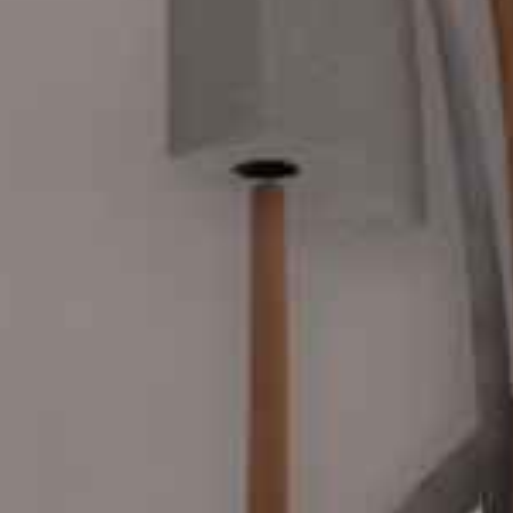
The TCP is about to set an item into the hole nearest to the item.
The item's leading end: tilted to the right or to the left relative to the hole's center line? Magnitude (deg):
Right, 1°
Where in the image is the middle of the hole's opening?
(266, 170)
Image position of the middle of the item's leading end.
(267, 184)
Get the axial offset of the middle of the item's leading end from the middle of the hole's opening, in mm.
1.7 mm
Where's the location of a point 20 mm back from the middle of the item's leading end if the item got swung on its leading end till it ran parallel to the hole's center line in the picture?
(270, 326)
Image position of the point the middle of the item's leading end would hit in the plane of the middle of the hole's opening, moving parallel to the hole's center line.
(267, 173)
